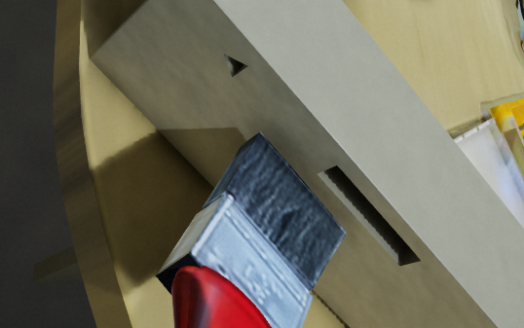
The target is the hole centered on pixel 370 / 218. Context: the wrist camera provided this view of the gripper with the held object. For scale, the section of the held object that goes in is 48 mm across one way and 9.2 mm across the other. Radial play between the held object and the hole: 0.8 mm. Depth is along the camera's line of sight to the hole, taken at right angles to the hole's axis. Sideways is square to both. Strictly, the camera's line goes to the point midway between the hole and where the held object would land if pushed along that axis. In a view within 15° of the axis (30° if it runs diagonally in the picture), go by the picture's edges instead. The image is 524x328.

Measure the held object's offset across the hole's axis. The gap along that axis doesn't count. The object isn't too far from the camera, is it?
No, it isn't.

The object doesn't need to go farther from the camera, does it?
Yes, it does.

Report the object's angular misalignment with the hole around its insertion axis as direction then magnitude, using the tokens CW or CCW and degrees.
CCW 2

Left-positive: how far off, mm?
28.3 mm

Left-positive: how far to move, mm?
-28.3 mm

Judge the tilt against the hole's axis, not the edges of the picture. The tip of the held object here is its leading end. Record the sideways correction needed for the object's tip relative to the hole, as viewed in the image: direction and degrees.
Right, 5°

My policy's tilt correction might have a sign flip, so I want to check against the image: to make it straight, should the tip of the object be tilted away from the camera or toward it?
The tip should be tilted toward the camera.

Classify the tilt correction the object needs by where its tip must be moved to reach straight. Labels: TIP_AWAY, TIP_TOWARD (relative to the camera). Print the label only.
TIP_TOWARD
